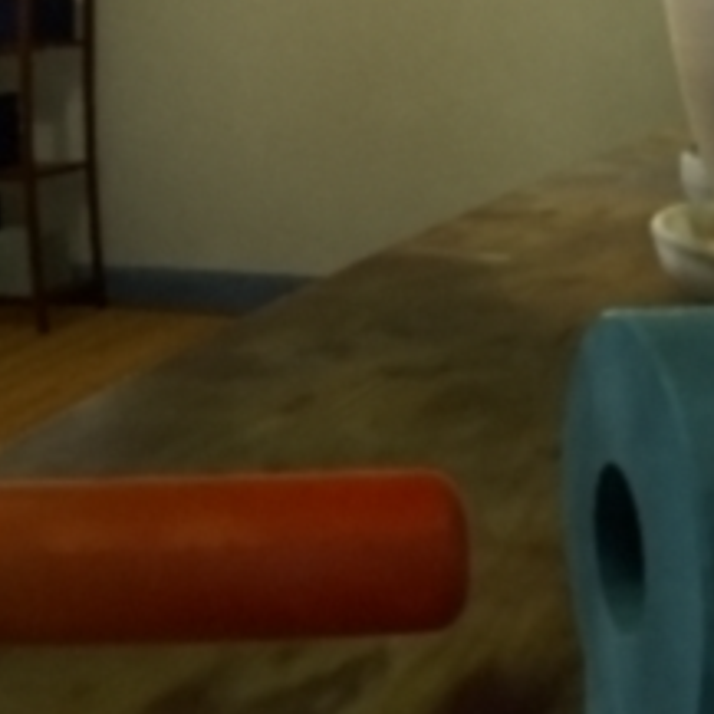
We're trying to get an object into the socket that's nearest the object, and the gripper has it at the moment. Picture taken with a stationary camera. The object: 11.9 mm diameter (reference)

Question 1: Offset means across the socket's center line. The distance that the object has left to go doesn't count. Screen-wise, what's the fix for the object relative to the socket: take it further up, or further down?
Take it further down on the screen.
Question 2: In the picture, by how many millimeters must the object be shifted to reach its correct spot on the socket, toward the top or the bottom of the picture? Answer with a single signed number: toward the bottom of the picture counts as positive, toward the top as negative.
+1.2 mm
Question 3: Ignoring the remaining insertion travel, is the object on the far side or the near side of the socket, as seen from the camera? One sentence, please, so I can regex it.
It is on the near side.
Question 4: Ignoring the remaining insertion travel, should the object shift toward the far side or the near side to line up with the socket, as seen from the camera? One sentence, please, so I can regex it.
It should shift toward the far side.
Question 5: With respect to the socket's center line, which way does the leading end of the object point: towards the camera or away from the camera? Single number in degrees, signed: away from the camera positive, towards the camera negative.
+1
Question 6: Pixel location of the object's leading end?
(465, 549)
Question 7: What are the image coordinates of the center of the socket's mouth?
(617, 549)
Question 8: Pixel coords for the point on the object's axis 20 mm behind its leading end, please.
(195, 560)
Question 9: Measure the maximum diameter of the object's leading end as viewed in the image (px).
150
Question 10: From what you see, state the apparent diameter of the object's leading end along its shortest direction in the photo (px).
20
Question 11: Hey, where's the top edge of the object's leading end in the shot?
(461, 473)
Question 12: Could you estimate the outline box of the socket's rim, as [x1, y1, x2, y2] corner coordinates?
[593, 462, 645, 637]
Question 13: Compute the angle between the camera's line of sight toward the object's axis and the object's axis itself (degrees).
82
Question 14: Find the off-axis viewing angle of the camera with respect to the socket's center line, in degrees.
74
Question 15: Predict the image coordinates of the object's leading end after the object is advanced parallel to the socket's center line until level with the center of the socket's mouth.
(626, 533)
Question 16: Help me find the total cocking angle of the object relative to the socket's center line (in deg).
3
